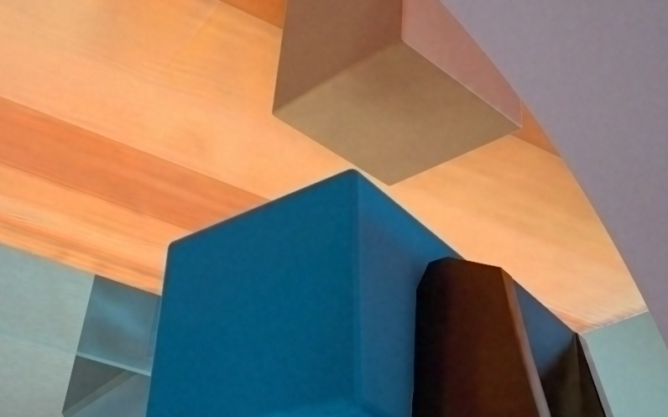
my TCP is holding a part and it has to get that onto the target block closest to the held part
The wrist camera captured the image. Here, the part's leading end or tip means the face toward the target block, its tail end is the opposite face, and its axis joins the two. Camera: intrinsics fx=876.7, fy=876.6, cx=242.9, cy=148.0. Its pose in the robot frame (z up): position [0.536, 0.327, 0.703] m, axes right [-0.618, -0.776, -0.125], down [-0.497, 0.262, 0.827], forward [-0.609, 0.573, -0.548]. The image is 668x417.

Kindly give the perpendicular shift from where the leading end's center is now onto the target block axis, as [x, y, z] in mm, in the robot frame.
[-1.0, 0.6, 0.0]

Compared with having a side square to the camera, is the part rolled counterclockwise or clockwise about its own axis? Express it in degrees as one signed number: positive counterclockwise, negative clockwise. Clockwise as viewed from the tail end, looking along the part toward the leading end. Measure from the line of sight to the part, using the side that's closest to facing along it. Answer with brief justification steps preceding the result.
Across its leading end, its midline runs from (304, 324) to (483, 270)
Square to the camera, that would run from (283, 300) to (496, 297)
So it's rolled about 32° counterclockwise
=> 32

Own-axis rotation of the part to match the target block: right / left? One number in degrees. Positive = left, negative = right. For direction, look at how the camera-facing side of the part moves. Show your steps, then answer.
Across its leading end, its midline runs from (304, 324) to (483, 270)
Matched to the target block, that would run from (314, 329) to (473, 263)
So it's rolled about 9° right
=> 9

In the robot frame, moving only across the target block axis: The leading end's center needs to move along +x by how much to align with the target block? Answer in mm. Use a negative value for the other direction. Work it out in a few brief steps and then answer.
Move right ≈ 0.0 mm, along [-0.52, -0.85, 0.00]
Move farther from the camera ≈ 1.2 mm, along [-0.85, 0.52, 0.00]
x: 0.0 × -0.52 + 1.2 × -0.85 = -1.0 mm
=> -1.0

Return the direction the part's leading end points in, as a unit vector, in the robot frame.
[0.00, 0.08, -1.00]

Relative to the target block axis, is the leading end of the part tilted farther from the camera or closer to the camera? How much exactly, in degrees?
3 deg farther

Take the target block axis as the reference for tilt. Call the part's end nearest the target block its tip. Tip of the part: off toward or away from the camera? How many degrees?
Away, 3°

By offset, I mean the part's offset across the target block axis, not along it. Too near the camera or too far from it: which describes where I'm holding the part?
Too near the camera.

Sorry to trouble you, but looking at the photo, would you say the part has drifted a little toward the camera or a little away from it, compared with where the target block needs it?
toward

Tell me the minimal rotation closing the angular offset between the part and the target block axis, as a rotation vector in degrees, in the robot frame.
[-5, 0, 0]

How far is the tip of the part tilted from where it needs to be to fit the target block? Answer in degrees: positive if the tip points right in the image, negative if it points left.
-4°

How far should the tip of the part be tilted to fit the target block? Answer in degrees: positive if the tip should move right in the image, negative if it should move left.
+4°
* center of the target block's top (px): (394, 122)
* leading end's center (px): (387, 298)
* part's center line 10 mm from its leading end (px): (390, 365)
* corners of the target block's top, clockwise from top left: (267, 114), (401, 36), (527, 129), (389, 189)
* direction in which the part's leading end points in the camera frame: [0.06, -0.80, 0.60]
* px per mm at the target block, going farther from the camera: 3.6
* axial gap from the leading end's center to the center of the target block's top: 31.8 mm
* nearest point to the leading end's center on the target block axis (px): (387, 302)
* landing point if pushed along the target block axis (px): (394, 118)
